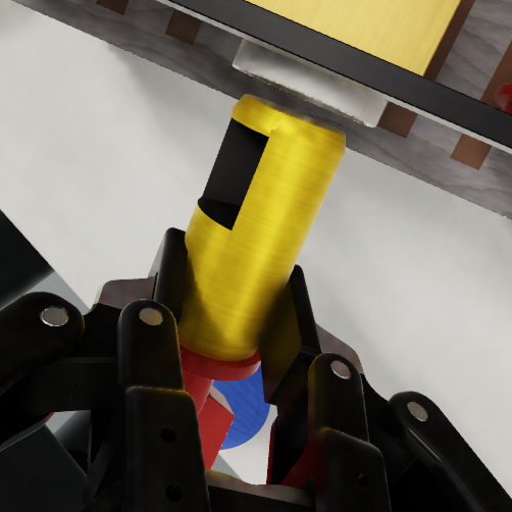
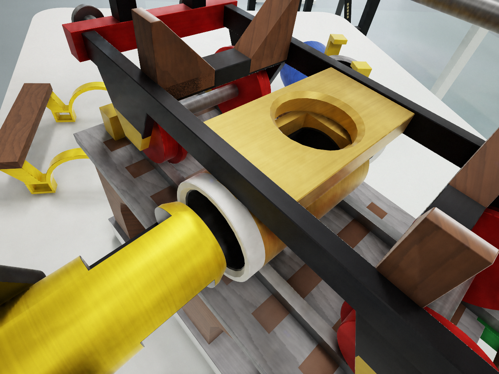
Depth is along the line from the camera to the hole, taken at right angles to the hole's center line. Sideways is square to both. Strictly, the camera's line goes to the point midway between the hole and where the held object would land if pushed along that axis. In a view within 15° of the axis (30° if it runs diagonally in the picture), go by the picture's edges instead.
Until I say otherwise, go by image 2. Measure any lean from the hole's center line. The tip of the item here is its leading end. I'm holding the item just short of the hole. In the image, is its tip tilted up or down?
Up
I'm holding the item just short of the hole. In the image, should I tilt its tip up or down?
Down
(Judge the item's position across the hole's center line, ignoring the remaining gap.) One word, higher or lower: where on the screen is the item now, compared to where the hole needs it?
higher
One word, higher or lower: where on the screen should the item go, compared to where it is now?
lower
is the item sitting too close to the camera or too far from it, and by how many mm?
too close to the camera, 2.2 mm
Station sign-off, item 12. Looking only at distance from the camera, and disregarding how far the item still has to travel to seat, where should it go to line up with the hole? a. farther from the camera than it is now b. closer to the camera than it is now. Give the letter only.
a
